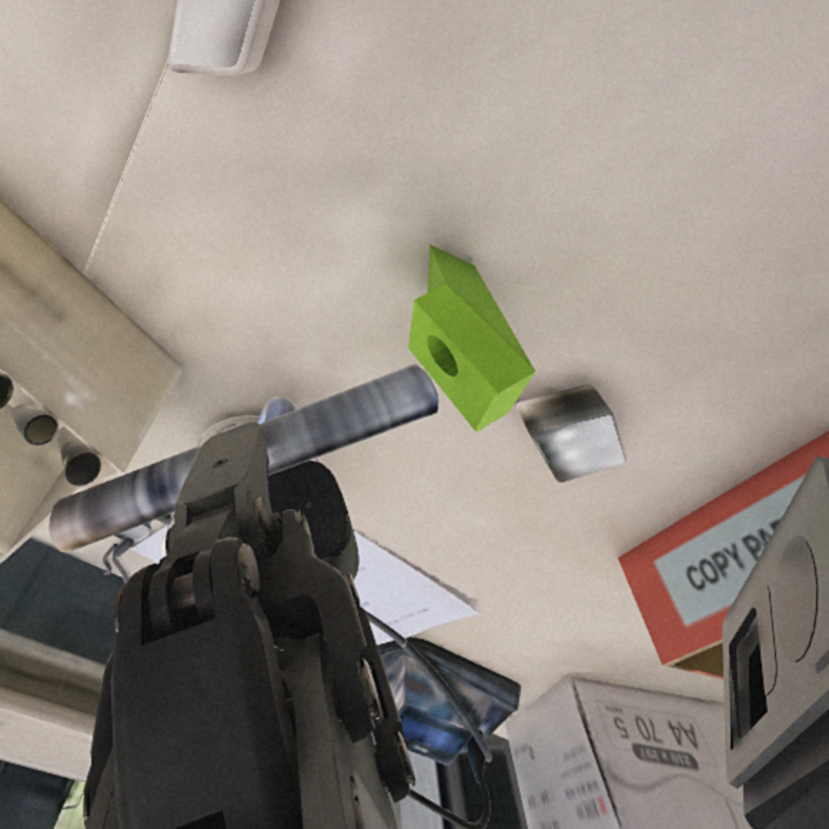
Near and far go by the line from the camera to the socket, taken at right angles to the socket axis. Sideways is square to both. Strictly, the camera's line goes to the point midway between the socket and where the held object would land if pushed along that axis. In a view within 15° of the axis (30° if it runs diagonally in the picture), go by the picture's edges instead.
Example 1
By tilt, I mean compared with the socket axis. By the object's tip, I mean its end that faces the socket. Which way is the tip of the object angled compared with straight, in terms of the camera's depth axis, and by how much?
Toward the camera, 4°
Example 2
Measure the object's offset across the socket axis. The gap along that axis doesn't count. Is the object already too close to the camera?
Yes
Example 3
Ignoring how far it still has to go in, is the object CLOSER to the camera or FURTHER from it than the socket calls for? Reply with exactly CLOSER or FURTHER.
CLOSER
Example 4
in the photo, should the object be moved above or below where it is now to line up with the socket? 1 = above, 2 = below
1
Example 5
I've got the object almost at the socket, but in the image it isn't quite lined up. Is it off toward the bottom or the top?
bottom
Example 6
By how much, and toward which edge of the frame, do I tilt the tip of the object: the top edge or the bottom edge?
8° toward the top edge
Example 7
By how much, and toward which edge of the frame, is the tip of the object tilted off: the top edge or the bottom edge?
8° toward the bottom edge
